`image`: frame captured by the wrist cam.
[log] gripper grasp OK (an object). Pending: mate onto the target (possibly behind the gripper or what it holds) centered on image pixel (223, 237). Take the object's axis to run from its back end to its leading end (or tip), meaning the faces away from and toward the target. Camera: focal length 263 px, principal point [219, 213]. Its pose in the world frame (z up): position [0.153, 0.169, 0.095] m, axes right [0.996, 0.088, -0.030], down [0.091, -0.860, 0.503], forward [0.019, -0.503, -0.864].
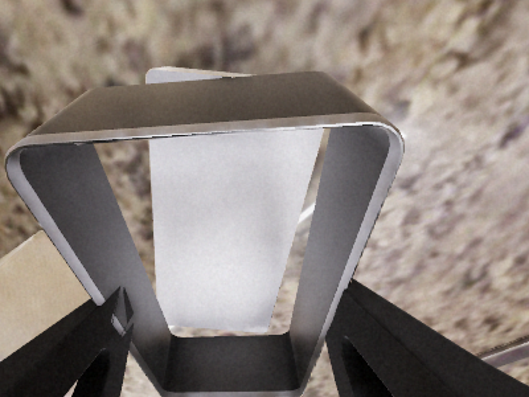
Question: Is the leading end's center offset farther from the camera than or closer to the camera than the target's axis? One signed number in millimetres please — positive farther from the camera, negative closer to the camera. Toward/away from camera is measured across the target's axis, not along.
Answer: -0.2
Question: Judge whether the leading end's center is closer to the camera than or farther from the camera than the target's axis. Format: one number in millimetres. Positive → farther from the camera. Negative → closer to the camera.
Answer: -0.2
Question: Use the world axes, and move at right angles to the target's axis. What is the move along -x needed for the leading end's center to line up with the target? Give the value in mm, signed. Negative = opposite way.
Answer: -0.1
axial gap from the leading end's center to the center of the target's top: 12.4 mm
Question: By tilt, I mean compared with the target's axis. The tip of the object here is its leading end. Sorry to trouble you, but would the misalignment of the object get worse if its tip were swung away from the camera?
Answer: No
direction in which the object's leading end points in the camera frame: [0.01, -0.65, 0.76]
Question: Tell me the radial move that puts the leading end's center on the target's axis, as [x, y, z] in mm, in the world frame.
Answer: [0.1, -0.2, 0.0]
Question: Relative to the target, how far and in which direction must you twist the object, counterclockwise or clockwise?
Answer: Twist it 9° clockwise.
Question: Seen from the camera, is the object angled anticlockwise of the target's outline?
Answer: Yes
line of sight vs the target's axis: 36 deg
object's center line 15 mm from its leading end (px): [221, 304]
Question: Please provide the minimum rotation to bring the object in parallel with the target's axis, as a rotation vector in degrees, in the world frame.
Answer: [-10, -2, 0]
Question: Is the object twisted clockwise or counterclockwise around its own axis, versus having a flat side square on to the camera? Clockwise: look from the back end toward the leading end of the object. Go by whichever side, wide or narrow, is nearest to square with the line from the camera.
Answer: counterclockwise
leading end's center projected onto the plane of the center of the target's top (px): [222, 237]
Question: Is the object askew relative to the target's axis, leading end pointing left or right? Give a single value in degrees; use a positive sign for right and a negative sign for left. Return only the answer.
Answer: -1
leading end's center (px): [222, 260]
